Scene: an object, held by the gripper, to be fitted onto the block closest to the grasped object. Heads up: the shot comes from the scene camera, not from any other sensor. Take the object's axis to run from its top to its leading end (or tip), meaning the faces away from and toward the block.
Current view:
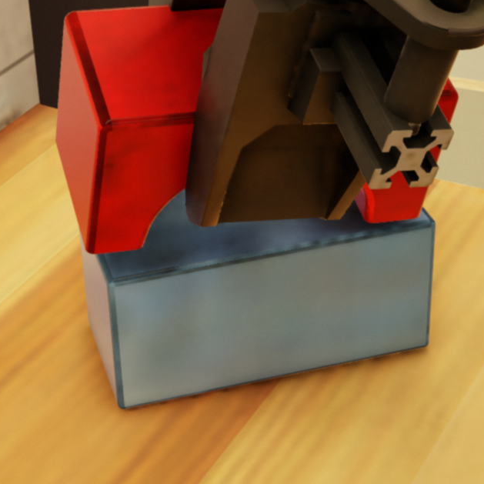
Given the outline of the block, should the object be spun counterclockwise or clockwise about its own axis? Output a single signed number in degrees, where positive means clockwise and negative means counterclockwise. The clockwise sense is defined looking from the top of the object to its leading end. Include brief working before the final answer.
Across its leading end, its midline runs from (69, 194) to (392, 162)
Matched to the block, that would run from (69, 194) to (392, 162)
So it's rolled about 0°
=> 0

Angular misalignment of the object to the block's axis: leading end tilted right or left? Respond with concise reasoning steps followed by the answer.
Leading end at (235, 178)
10 mm back along its center line: (243, 136)
If it were straight, that would be at (234, 128)
The difference has a component of 9.6 px right
At about 5.74 px/mm, that's 9.6 / 5.74 = 1.7 mm
Its top leans asin(1.7 / 10) = 10° that way, so its leading end points left
=> left

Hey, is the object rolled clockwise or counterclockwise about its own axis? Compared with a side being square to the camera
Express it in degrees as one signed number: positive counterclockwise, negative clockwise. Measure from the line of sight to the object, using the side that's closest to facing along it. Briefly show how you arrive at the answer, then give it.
Across its leading end, its midline runs from (69, 194) to (392, 162)
Square to the camera, that would run from (70, 145) to (403, 211)
So it's rolled about 24° counterclockwise
=> 24

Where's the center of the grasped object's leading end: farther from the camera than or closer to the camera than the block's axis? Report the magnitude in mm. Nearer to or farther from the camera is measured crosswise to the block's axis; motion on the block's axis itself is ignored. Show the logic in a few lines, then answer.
Leading end at (235, 178), block at (251, 209)
Gap along the axis ≈ 8.4 mm
Pushed straight on, it lands at (237, 217)
Its miss has a component of 7.6 px closer to the camera
Scale that way ≈ 2.91 px/mm
Offset = 7.6 / 2.91 = 2.6 mm
=> 2.6 mm closer

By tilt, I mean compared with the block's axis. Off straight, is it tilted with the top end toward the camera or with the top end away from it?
Top toward

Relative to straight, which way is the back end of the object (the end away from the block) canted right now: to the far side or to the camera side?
Camera side

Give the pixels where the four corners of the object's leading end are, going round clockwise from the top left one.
(53, 137), (365, 110), (421, 219), (86, 256)

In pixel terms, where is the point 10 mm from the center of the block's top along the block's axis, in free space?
(250, 162)

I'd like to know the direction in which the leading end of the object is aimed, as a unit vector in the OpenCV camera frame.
[-0.11, 0.72, 0.68]
